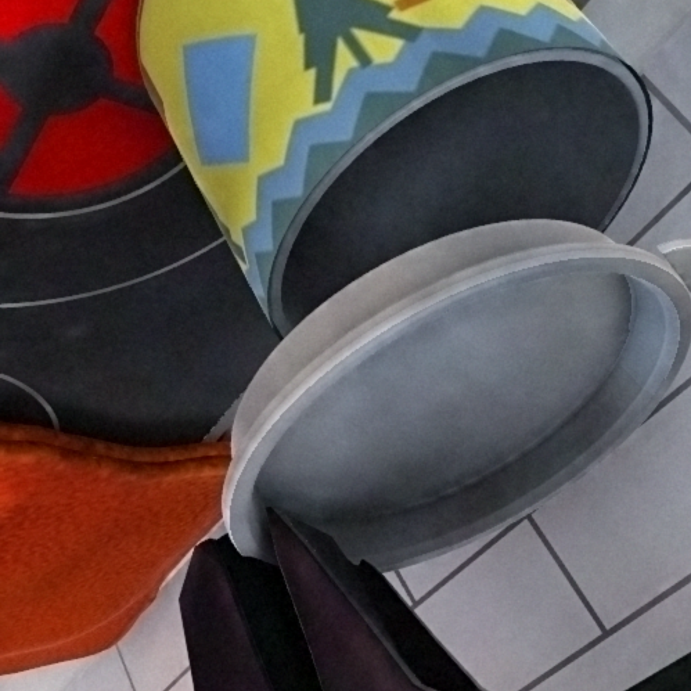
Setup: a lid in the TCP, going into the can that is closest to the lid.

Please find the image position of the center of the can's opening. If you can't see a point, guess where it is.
[470, 234]
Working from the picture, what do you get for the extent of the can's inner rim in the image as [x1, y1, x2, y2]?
[281, 63, 640, 363]
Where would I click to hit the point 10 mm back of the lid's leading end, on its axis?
[477, 445]
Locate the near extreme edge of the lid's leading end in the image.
[355, 277]
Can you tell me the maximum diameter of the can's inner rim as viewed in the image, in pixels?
412 px
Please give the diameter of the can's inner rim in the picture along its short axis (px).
216 px
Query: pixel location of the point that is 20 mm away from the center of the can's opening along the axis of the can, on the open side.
[542, 338]
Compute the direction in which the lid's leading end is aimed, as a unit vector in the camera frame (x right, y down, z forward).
[-0.43, -0.74, 0.51]
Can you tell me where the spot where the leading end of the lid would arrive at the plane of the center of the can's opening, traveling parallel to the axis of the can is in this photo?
[379, 280]
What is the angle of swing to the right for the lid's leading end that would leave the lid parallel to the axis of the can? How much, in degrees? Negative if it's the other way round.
-1
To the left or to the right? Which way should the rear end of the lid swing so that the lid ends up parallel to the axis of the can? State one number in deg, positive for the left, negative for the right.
-1
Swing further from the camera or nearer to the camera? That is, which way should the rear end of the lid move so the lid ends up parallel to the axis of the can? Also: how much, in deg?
further, 7°
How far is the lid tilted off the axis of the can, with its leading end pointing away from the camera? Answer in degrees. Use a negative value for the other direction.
7
